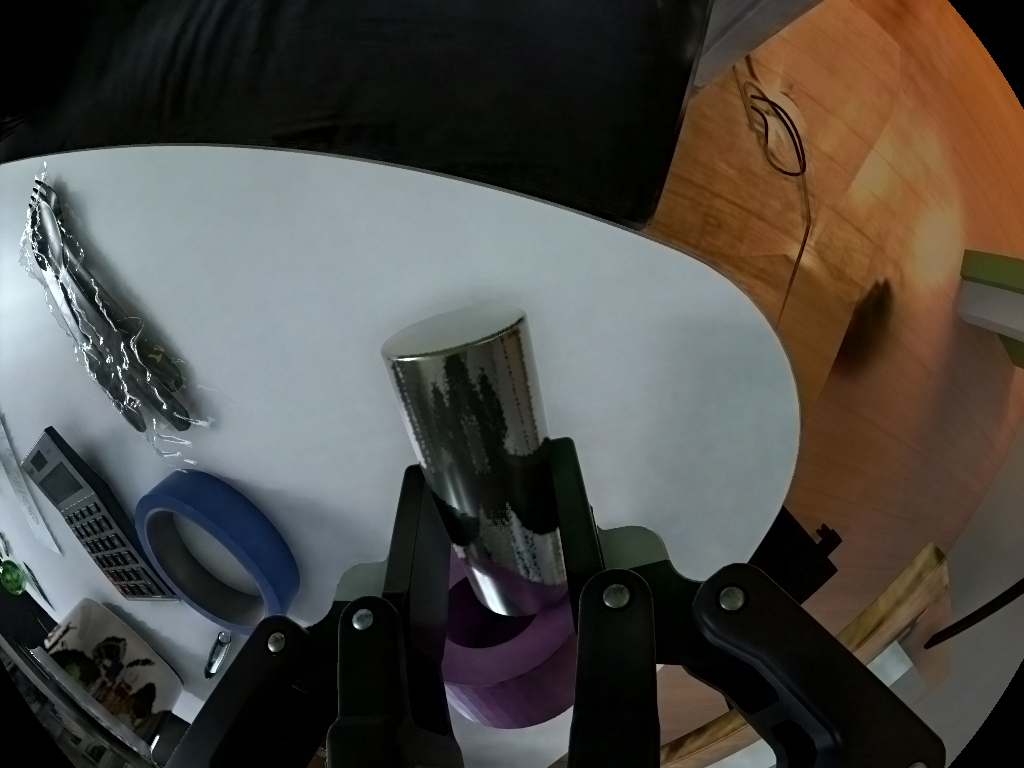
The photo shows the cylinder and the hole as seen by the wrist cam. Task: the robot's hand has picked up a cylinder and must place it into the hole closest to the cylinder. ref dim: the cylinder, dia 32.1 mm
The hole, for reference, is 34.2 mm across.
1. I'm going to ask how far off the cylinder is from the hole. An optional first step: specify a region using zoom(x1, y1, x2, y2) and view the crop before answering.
zoom(300, 270, 770, 740)
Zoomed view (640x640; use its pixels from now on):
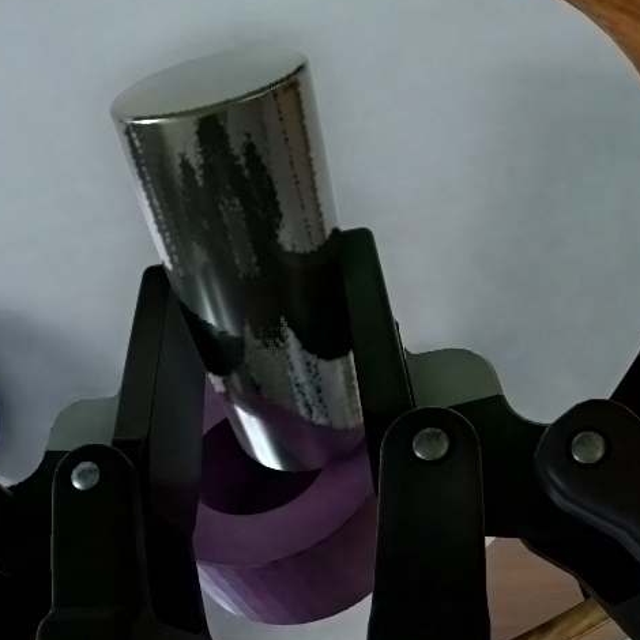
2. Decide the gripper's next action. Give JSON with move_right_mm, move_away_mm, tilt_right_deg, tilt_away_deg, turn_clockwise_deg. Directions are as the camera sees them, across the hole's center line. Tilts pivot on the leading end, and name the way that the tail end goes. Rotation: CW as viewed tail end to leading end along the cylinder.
{"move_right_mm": -13.8, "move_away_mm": -2.7, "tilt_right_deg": -3, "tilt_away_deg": 7, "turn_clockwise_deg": 0}
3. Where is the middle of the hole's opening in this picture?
(256, 455)
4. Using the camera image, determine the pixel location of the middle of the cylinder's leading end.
(303, 416)
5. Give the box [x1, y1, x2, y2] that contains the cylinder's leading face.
[236, 366, 372, 473]
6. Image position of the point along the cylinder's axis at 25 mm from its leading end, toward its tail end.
(281, 343)
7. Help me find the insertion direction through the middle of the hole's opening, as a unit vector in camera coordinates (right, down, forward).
[0.29, 0.91, 0.31]
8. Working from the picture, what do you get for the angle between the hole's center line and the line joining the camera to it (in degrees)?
44 degrees
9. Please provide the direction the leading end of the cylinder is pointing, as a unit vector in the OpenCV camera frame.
[0.20, 0.89, 0.41]
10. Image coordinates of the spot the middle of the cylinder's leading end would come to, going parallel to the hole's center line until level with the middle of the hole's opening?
(306, 424)
